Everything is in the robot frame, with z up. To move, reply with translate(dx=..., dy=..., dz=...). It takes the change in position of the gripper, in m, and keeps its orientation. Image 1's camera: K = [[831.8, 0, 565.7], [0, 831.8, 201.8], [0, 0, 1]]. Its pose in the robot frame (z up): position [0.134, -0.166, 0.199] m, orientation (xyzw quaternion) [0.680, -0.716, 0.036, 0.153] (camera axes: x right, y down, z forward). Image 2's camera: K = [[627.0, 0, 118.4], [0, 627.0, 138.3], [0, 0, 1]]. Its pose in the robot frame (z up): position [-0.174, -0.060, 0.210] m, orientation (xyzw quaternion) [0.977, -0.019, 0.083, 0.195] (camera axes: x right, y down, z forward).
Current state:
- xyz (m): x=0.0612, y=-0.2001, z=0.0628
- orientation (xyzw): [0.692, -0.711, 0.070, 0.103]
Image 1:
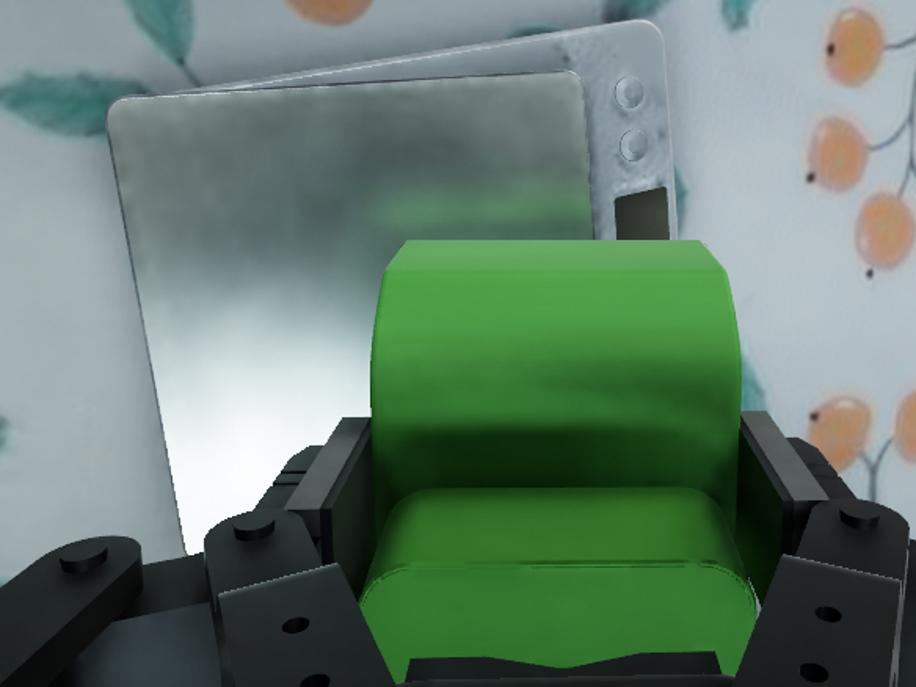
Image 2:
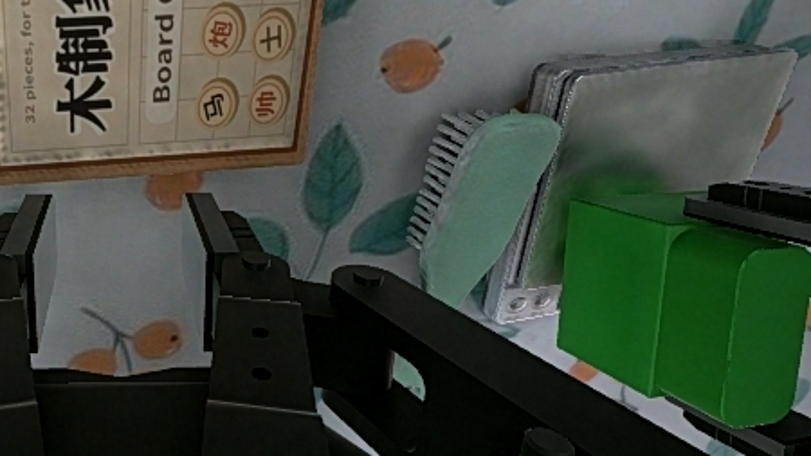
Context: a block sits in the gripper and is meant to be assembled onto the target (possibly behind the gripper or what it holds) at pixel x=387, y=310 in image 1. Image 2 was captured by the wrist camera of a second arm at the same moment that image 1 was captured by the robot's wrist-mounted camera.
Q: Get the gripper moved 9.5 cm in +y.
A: translate(dx=0.0000, dy=0.0950, dz=0.0000)
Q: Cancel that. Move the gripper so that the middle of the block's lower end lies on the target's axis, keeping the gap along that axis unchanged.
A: translate(dx=0.0152, dy=0.0333, dz=0.0000)
